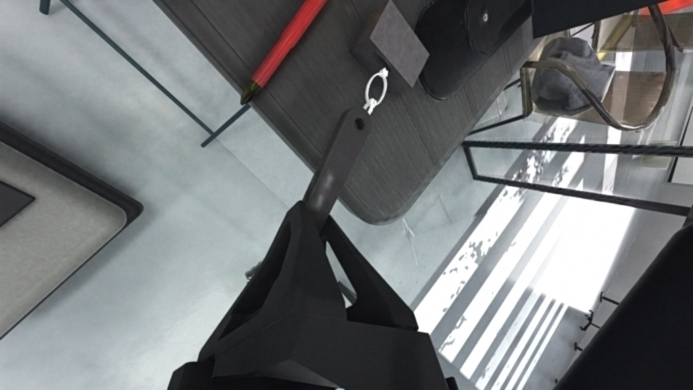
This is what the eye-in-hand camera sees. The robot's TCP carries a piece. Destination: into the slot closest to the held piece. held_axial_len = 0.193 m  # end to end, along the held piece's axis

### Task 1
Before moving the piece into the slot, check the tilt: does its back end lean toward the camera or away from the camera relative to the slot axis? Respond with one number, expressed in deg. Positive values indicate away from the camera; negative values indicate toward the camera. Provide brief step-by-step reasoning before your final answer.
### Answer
If it were straight, the piece would be seen about 57° from end-on
It's seen about 53° from end-on
Its back end leans 57 - 53 = 4° toward the camera, so its leading end points away from the camera
So: -4

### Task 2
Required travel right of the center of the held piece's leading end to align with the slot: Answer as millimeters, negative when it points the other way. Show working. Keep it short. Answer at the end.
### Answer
Leading end at (385, 69), slot at (381, 62)
Gap along the axis ≈ 2.8 mm
Pushed straight in, it lands at (387, 65)
Its miss has a component of 6.5 px right
Scale that way ≈ 1.44 px/mm
Offset = 6.5 / 1.44 = 4.5 mm
So: -4.5

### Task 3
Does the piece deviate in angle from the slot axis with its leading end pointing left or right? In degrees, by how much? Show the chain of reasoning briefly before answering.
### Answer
Leading end at (385, 69)
50 mm back along its center line: (356, 131)
If it were straight, that would be at (353, 132)
The difference has a component of 2.6 px right
At about 1.47 px/mm, that's 2.6 / 1.47 = 1.8 mm
Its back end leans asin(1.8 / 50) = 2° that way, so its leading end points left
So: left, 2 deg

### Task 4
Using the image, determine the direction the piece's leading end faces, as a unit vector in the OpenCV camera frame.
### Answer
[0.41, -0.90, 0.11]

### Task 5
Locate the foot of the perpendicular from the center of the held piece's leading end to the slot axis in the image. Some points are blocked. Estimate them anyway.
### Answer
(379, 66)

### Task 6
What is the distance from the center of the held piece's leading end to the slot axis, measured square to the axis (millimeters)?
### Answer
4.6 mm
